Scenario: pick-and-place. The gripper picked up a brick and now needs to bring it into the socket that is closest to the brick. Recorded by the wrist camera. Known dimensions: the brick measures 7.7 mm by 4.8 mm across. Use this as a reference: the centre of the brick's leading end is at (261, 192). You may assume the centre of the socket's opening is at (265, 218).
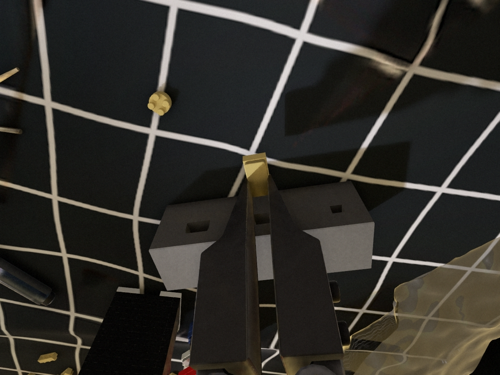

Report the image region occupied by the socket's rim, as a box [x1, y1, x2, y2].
[253, 211, 278, 224]
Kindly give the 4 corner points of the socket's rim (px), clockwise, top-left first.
(253, 214), (277, 211), (278, 221), (253, 224)
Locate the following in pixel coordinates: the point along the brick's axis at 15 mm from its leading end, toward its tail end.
(254, 159)
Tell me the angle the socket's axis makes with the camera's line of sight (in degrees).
52°
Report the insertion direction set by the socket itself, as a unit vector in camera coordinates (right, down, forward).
[0.16, 0.84, 0.52]
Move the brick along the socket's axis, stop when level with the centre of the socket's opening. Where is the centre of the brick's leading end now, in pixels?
(266, 223)
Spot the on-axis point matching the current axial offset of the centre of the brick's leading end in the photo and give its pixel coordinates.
(260, 187)
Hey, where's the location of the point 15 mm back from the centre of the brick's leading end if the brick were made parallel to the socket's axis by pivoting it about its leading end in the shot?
(255, 155)
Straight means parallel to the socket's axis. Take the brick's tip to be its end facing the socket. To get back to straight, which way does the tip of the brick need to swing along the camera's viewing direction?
Toward the camera
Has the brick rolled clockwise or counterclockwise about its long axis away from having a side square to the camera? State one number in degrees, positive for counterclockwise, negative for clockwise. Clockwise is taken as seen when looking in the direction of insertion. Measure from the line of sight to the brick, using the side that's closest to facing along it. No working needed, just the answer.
-4
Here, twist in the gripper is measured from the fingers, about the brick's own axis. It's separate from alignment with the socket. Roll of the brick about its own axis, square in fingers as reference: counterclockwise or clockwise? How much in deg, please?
Counterclockwise, 2°
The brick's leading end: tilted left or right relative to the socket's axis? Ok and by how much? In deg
Right, 2°
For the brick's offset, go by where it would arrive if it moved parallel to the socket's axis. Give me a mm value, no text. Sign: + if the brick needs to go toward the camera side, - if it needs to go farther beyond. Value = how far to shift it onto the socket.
-3
